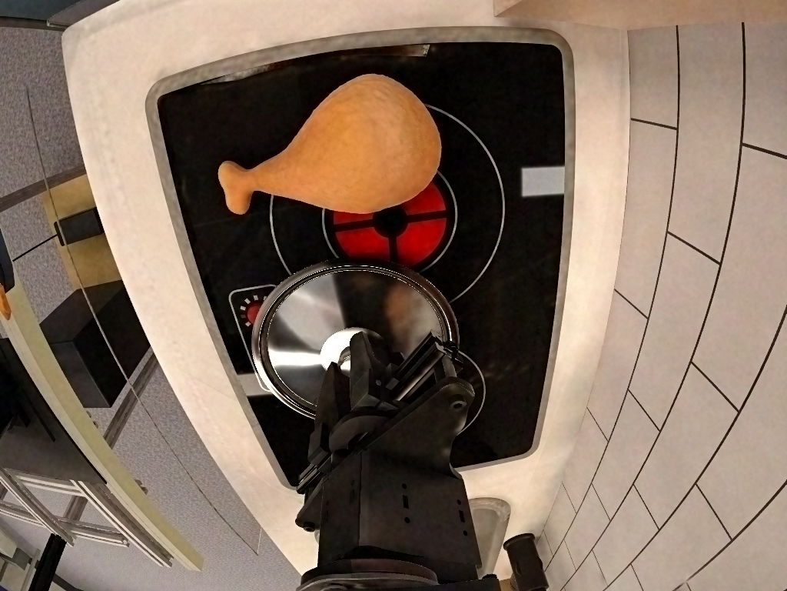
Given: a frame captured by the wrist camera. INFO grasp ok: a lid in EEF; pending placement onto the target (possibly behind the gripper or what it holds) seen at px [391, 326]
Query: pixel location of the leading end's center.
(355,350)
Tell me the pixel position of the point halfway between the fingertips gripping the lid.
(363,360)
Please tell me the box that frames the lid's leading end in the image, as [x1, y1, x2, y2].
[265, 267, 445, 413]
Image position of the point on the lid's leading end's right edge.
(445,342)
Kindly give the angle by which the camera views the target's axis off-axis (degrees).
33.1°
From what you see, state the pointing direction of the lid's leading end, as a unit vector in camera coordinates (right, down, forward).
[-0.10, -0.48, 0.87]
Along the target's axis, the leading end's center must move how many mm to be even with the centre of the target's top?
17 mm
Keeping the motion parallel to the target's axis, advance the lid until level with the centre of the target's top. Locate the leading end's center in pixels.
(355,331)
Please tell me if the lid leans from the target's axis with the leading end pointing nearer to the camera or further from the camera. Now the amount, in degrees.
Nearer, 0.7°
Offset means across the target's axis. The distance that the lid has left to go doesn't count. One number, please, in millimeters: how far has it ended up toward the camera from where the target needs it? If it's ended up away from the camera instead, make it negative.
-1 mm
